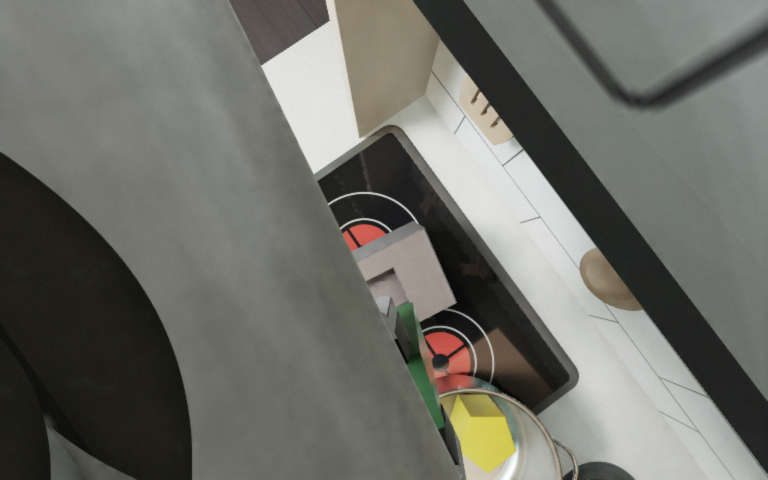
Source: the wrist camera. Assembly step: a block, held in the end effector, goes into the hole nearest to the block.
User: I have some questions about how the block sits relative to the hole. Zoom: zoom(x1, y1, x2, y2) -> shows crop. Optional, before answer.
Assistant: zoom(230, 180, 460, 410)
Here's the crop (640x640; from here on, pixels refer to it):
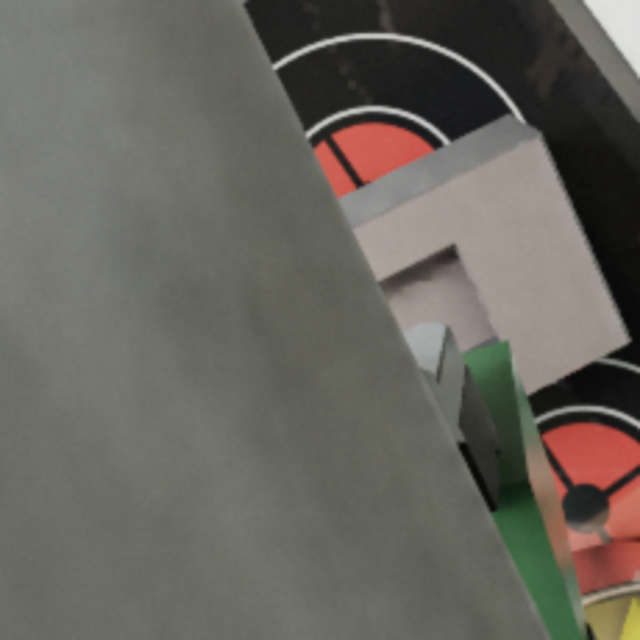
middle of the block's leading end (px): [412, 456]
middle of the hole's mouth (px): [401, 339]
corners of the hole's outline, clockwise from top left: [289, 326], [455, 242], [507, 352], [348, 434]
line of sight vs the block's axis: 29 degrees
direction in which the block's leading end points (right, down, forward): [0.03, -0.19, 0.98]
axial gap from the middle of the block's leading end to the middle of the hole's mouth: 68.4 mm
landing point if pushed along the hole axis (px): [364, 296]
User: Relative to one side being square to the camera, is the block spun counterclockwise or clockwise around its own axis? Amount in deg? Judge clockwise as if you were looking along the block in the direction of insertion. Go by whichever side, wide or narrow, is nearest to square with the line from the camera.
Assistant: 23 degrees counterclockwise
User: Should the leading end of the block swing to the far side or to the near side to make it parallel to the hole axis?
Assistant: near side
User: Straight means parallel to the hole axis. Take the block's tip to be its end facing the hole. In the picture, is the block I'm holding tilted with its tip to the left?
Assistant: No
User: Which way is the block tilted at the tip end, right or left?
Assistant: Right
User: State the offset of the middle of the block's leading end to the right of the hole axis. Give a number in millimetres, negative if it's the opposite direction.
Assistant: -4.6
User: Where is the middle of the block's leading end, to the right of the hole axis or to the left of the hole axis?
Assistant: left
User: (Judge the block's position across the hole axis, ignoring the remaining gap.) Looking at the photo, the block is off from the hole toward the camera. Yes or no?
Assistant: Yes
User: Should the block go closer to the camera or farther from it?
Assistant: Farther
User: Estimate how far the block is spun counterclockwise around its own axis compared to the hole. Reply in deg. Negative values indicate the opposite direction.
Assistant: -7
